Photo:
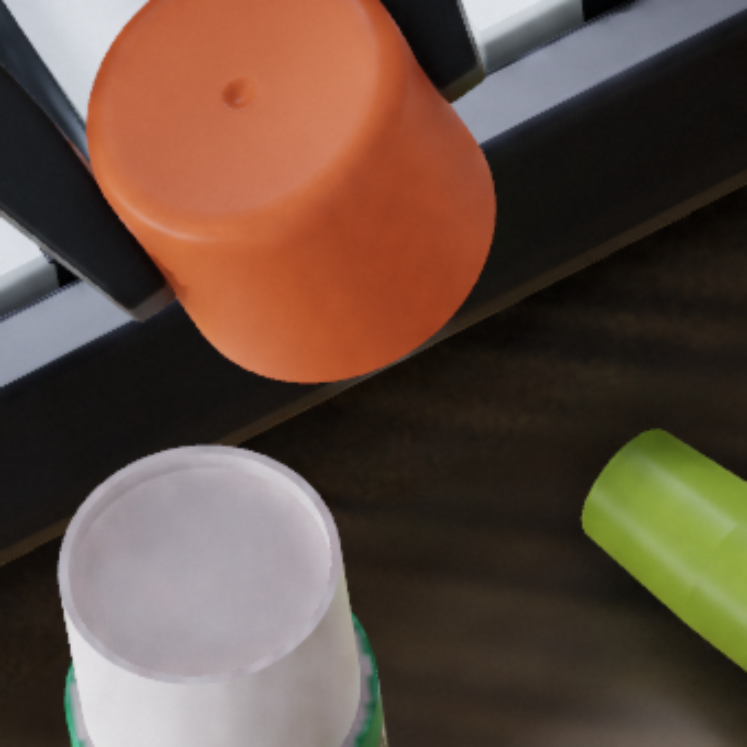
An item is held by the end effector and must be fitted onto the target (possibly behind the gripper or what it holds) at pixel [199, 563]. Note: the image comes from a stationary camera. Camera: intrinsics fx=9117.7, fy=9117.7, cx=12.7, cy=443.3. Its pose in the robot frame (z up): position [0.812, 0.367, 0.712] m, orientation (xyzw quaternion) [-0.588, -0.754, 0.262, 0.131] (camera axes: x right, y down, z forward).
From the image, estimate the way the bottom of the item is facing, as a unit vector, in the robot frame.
[-0.16, 0.21, -0.97]

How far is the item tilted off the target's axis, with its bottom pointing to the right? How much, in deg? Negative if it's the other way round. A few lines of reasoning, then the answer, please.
Bottom at [337, 234]
20 mm back along its center line: [252, 113]
If it were straight, that would be at [316, 83]
The difference has a component of 67.4 px to the left
At about 13.26 px/mm, that's 67.4 / 13.26 = 5.1 mm
Its top leans asin(5.1 / 20) = 15° that way, so its bottom points to the right
=> 15

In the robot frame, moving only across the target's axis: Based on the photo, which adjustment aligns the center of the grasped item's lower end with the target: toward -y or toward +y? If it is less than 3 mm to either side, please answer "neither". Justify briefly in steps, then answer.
Move to the right ≈ -14.8 mm, along [-0.38, 0.92, 0.00]
Move further from the camera ≈ -3.8 mm, along [-0.92, -0.38, 0.00]
y: -14.8 × 0.92 + -3.8 × -0.38 = -12.2 mm
=> -y

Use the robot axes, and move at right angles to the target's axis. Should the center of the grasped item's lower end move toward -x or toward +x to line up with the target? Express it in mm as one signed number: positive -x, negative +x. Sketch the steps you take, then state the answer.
Move to the right ≈ -14.8 mm, along [-0.38, 0.92, 0.00]
Move further from the camera ≈ -3.8 mm, along [-0.92, -0.38, 0.00]
x: -14.8 × -0.38 + -3.8 × -0.92 = 9.1 mm
=> -9.1

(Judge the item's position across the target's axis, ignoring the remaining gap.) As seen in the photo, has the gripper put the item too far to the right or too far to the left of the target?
It has put it too far to the right.

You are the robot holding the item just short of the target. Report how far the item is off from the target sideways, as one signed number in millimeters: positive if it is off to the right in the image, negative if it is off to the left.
+14.8 mm

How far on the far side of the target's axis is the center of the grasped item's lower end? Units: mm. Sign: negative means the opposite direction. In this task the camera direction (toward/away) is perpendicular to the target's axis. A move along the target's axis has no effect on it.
3.8

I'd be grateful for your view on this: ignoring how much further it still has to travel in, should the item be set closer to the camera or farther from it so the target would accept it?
closer

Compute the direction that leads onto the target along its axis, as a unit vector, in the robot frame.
[0.00, 0.00, -1.00]

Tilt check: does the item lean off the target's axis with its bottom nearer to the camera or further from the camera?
Further

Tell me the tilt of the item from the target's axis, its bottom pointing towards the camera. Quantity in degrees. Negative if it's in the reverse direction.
-4

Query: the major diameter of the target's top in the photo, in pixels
285

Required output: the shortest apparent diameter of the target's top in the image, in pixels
237

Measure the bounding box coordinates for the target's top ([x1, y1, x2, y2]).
[57, 444, 341, 684]

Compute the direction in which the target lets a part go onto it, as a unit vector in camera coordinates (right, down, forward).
[0.11, 0.55, 0.83]

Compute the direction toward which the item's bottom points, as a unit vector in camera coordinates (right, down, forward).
[0.35, 0.44, 0.83]

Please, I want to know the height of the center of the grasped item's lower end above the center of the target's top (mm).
37.1

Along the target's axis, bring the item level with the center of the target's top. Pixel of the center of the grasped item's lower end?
[374, 496]
